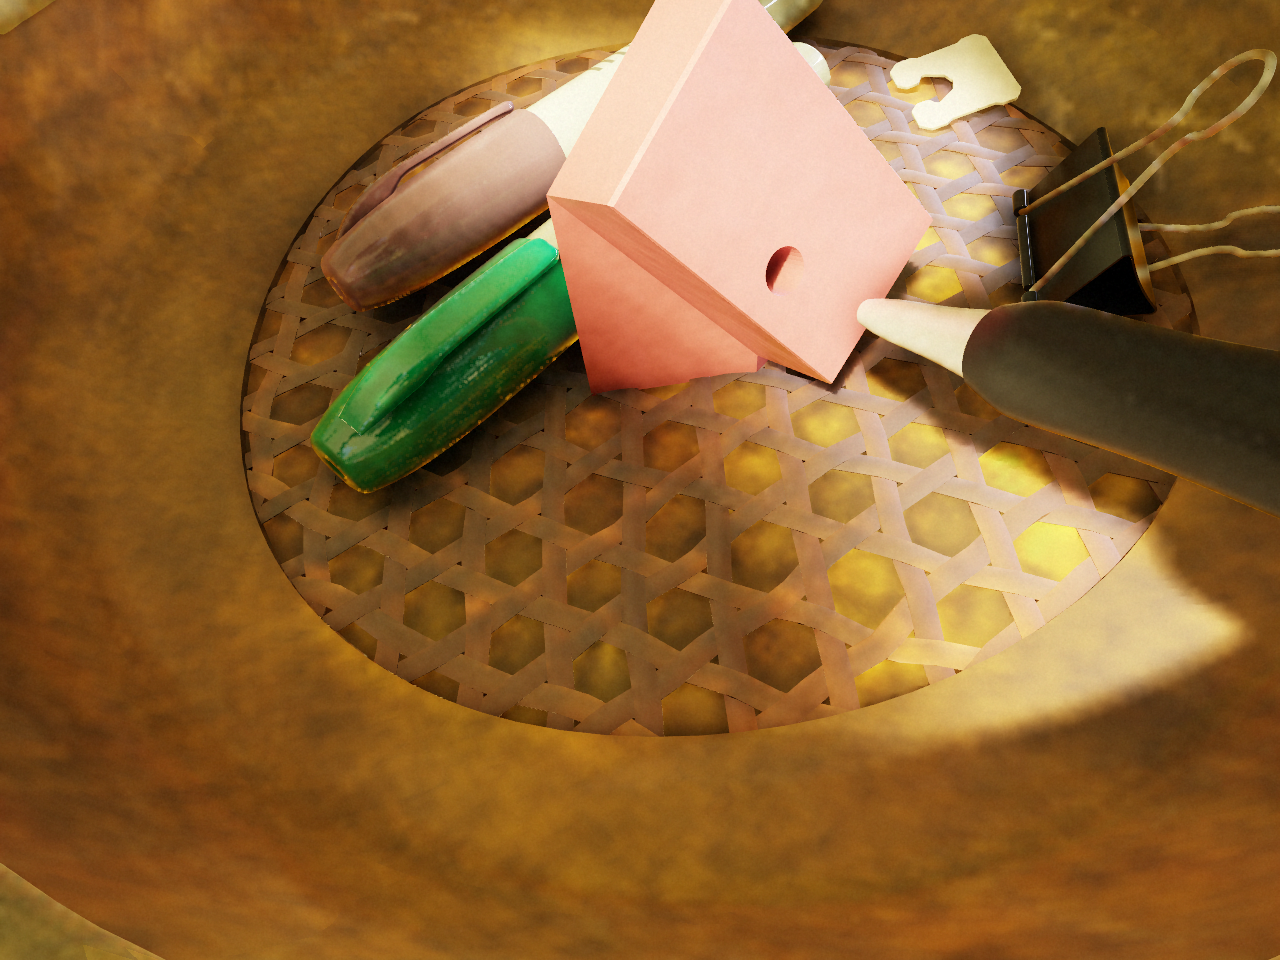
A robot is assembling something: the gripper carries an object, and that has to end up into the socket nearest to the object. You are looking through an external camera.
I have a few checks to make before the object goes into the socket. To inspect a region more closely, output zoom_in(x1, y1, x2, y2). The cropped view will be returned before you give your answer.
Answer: zoom_in(560, 0, 1160, 600)
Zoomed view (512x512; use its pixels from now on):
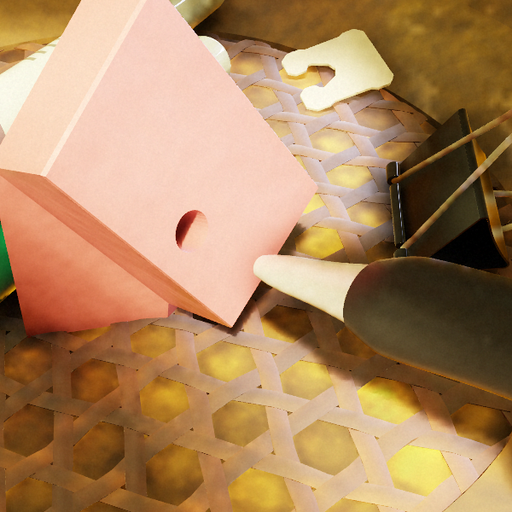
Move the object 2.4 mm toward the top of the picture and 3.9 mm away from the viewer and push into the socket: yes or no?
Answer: Yes. It's already straight, so go ahead.
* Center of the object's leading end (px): (260, 265)
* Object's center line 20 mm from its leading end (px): (391, 304)
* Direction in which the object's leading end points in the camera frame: [-0.46, -0.39, 0.80]
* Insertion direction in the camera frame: [-0.48, -0.38, 0.79]
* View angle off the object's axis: 46°
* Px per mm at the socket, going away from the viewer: 4.7
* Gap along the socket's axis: 19.7 mm
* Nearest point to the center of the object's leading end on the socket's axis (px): (285, 253)
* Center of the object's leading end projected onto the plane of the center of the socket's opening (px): (169, 242)
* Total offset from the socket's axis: 4.6 mm
